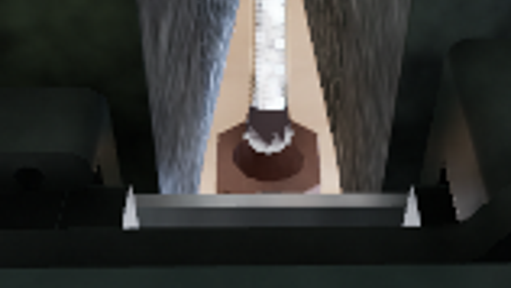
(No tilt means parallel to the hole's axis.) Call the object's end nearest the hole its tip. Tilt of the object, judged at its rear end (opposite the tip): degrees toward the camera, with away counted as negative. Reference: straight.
-10°
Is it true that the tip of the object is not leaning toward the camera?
No
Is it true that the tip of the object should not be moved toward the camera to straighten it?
Yes
